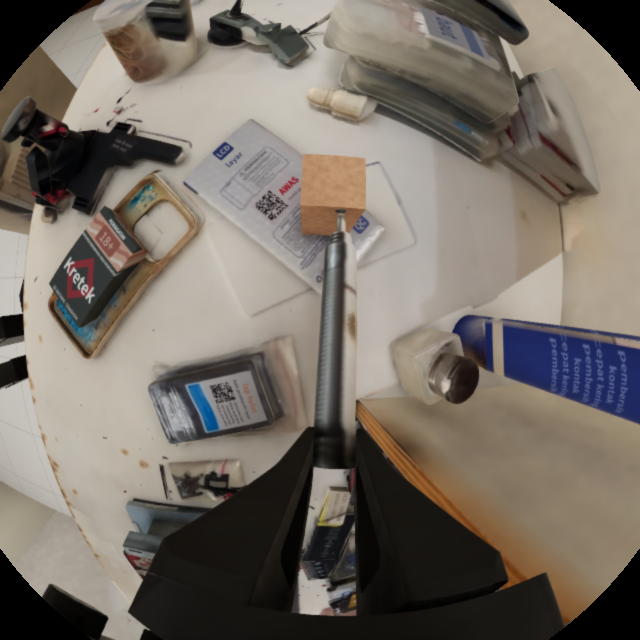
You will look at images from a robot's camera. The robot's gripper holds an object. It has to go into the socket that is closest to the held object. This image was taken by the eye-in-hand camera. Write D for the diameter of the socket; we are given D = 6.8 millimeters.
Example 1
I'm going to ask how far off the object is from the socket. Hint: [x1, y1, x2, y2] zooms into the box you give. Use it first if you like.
[280, 190, 380, 290]
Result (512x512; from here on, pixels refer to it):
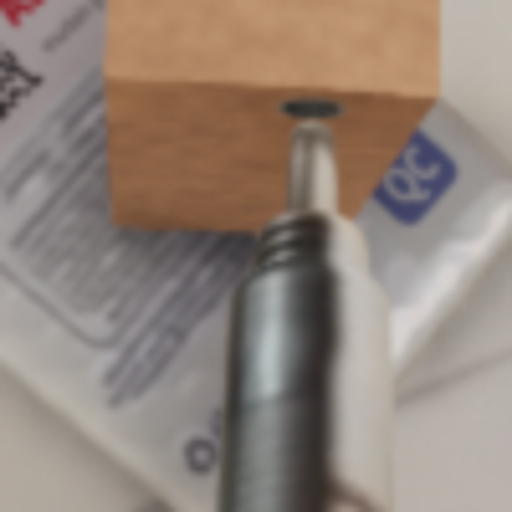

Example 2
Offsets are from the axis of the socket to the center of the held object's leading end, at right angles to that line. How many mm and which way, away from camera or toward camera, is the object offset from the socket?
3.3 mm toward the camera.

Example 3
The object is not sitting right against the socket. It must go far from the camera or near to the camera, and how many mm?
Far from the camera, by 3.3 mm.

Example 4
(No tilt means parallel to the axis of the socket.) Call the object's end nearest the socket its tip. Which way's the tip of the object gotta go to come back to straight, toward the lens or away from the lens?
Toward

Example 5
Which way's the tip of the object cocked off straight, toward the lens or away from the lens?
Away
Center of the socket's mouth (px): (311, 109)
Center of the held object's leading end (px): (312, 137)
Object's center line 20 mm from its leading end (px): (310, 266)
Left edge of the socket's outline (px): (282, 108)
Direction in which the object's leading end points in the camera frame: [0.06, -0.91, 0.40]
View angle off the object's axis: 44°
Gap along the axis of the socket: 4.6 mm
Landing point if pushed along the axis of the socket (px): (313, 100)
